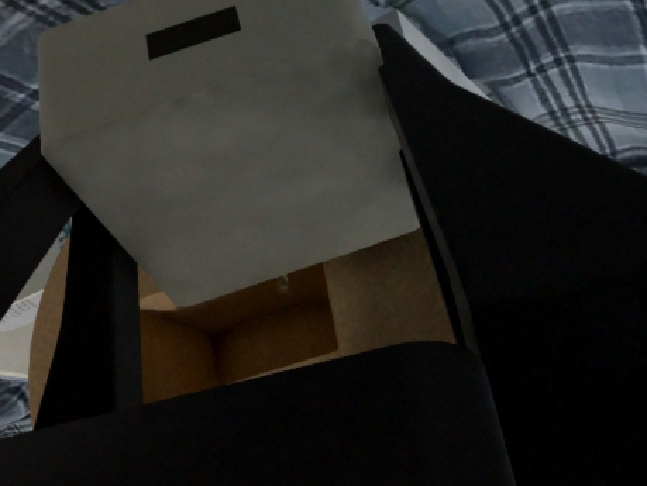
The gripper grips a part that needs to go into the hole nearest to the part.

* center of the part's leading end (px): [312, 263]
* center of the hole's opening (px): [223, 326]
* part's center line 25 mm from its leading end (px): [277, 195]
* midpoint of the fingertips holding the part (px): [242, 92]
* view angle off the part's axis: 32 degrees
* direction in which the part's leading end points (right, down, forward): [0.18, 0.56, 0.81]
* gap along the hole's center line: 3 mm
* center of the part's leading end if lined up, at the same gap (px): [217, 324]
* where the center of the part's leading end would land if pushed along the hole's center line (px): [318, 266]
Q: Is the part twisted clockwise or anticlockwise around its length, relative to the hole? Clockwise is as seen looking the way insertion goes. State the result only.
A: anticlockwise
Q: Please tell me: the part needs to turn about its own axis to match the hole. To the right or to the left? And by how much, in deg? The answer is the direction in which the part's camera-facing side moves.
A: left, 6 degrees
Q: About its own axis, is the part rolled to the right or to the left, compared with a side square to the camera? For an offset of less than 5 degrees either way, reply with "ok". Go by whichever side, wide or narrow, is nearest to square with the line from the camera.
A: left
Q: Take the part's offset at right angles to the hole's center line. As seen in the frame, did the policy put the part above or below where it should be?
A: Above
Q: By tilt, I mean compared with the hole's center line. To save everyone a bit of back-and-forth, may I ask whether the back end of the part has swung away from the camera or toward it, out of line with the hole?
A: Toward
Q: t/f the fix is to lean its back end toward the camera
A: false
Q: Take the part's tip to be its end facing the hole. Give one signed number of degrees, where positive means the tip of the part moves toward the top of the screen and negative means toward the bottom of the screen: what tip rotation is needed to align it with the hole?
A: 16
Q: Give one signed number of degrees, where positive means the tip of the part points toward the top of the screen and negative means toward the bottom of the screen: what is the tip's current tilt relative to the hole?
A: -16
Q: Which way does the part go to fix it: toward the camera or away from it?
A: Away from the camera, 14 mm.
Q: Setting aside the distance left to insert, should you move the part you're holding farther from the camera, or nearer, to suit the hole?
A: Farther
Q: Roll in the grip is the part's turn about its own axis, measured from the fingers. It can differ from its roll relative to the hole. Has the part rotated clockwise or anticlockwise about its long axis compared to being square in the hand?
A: anticlockwise
